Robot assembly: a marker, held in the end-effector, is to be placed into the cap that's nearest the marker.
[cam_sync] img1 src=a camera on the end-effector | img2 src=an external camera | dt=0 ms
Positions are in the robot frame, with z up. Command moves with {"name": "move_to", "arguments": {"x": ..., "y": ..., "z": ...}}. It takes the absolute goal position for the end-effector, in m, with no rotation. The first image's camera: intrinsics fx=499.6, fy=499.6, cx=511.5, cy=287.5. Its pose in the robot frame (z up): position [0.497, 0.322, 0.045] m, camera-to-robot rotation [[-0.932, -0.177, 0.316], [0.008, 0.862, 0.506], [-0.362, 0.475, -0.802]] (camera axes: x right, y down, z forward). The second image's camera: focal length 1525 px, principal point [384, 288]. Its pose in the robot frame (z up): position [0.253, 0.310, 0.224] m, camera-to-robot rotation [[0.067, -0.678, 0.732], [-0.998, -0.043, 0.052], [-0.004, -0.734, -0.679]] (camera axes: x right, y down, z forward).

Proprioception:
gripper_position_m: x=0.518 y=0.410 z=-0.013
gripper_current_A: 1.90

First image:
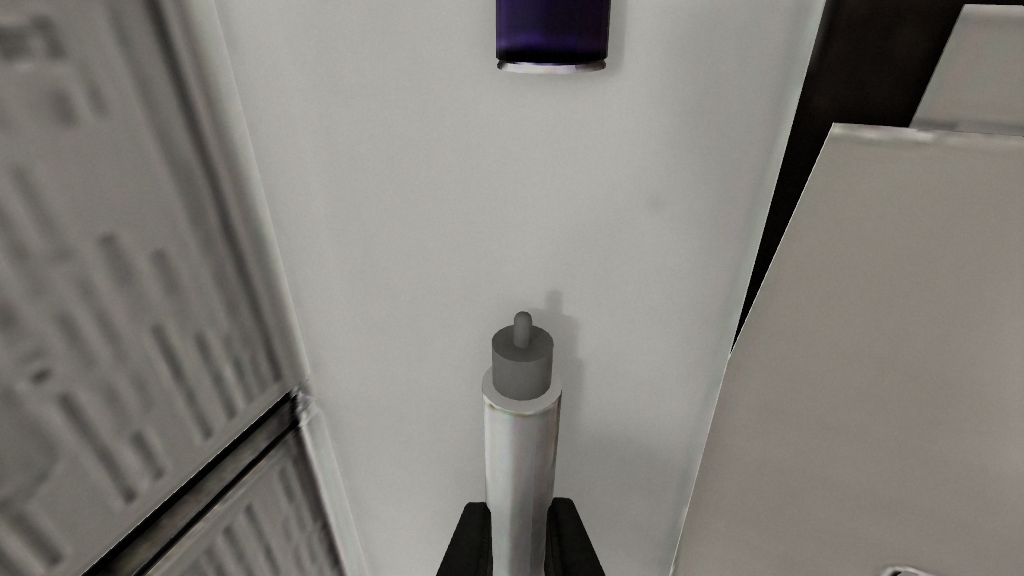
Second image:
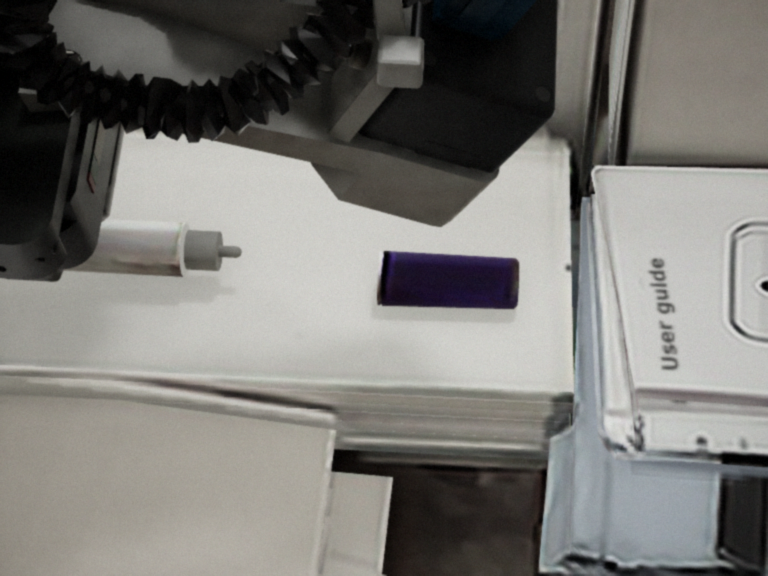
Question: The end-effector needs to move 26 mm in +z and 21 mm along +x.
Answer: {"name": "move_to", "arguments": {"x": 0.539, "y": 0.410, "z": 0.013}}
